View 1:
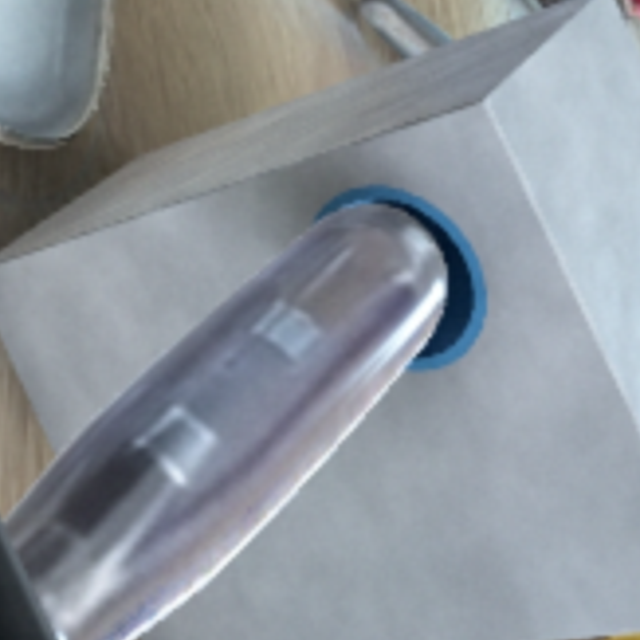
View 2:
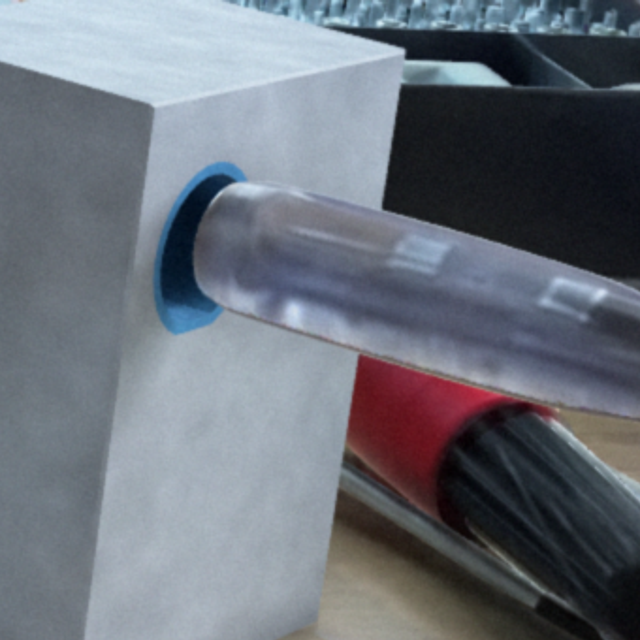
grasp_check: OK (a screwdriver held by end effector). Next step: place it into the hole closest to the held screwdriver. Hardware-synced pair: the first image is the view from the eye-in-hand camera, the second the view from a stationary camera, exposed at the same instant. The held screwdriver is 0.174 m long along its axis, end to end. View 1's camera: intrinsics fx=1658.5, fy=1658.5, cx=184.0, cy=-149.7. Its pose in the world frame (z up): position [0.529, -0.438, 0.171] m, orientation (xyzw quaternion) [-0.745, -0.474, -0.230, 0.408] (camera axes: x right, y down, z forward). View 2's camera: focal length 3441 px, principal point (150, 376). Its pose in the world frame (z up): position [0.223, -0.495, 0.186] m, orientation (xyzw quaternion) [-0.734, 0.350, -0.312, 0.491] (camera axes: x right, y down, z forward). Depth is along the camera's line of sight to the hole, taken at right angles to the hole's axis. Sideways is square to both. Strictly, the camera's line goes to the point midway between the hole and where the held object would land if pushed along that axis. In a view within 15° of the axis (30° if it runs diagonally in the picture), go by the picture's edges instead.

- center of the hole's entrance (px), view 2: (204, 249)
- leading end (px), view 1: (390, 261)
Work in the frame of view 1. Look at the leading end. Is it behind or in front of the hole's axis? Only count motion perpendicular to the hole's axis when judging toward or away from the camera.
in front
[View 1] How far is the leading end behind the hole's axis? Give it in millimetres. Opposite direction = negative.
-4
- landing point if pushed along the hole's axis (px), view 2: (194, 230)
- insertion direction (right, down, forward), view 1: [0.52, -0.22, 0.83]
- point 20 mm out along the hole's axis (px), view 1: (313, 361)
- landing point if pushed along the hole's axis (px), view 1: (403, 248)
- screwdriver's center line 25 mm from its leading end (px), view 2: (389, 288)
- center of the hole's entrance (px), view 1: (393, 279)
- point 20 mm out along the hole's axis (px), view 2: (340, 291)
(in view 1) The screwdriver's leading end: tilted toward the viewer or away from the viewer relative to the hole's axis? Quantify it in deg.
0.9 degrees away
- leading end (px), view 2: (217, 237)
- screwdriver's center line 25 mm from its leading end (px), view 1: (285, 364)
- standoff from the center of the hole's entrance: 3 mm
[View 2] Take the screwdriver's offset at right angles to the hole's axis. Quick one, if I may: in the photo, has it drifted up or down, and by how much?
Up, 2 mm
